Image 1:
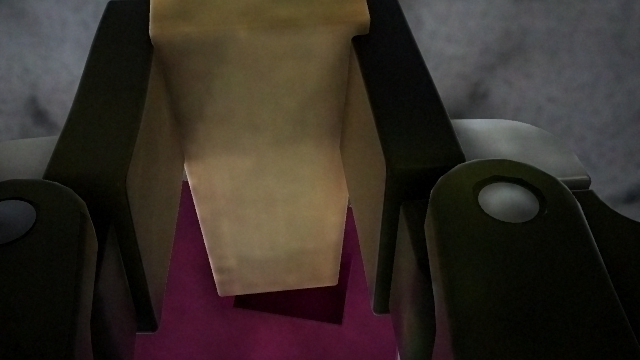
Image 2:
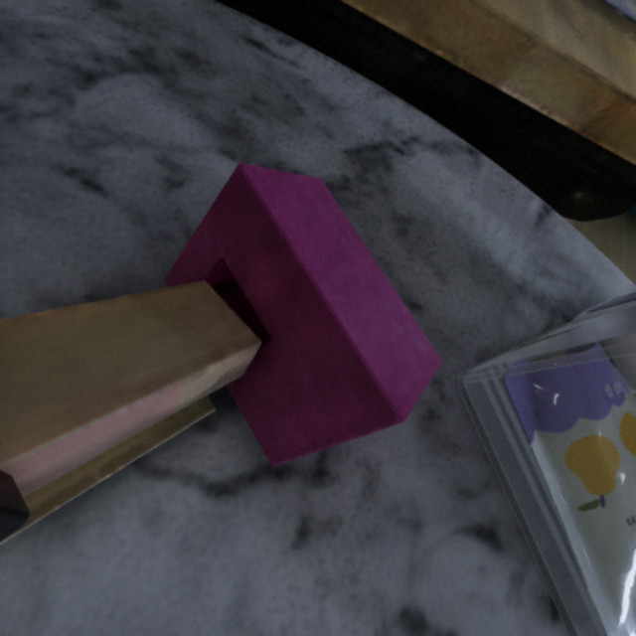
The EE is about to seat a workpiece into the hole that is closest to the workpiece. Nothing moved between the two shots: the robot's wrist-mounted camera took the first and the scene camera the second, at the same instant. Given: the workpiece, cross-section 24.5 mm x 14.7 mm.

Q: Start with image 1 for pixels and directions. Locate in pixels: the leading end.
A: [276, 259]

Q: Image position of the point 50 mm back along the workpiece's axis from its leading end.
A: [265, 111]

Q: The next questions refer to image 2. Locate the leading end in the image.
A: [224, 328]

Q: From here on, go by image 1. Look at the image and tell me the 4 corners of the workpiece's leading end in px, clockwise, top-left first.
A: [216, 234], [329, 223], [338, 286], [218, 297]

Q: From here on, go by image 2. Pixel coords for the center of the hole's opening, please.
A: [231, 312]

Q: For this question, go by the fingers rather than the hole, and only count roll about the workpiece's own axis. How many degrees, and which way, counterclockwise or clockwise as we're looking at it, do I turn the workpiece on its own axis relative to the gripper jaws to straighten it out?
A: 2 degrees clockwise

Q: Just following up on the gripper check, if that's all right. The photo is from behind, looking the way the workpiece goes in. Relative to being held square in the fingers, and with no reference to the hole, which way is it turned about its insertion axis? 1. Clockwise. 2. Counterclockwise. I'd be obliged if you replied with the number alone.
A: 2

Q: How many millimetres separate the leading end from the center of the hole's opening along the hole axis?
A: 2.8 mm

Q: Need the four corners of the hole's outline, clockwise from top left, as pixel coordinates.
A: [221, 255], [272, 339], [240, 364], [196, 288]

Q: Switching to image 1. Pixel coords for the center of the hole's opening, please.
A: [287, 278]

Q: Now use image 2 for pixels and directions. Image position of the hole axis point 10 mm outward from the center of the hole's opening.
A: [201, 321]

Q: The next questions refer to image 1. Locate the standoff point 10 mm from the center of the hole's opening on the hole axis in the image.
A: [287, 257]

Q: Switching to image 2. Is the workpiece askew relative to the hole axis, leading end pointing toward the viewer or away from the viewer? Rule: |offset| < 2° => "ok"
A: ok

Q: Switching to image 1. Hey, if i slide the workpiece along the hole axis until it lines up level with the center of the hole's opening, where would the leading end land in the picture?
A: [276, 265]

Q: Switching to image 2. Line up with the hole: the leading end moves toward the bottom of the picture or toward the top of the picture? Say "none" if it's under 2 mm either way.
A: up

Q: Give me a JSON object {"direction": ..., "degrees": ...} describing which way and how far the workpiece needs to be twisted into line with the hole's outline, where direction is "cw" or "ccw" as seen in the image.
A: {"direction": "cw", "degrees": 16}

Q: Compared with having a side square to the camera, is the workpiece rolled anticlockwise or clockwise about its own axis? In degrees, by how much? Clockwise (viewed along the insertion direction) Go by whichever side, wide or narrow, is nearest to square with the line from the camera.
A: anticlockwise, 31°

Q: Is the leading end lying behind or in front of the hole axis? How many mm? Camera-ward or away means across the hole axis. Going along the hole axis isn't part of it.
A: behind, 1.5 mm

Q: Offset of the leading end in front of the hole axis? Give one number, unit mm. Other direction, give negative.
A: -1.5

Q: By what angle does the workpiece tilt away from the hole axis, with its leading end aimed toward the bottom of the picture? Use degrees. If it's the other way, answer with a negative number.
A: -1

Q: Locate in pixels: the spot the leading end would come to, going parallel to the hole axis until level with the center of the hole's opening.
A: [232, 325]

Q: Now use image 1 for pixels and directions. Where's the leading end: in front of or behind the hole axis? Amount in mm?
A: behind, 3.1 mm

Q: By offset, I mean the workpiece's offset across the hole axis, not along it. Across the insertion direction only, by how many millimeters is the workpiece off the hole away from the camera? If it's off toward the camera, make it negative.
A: +3.1 mm

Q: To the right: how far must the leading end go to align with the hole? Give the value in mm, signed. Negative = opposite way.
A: +2.3

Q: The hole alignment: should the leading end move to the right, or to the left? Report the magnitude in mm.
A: right, 2.3 mm
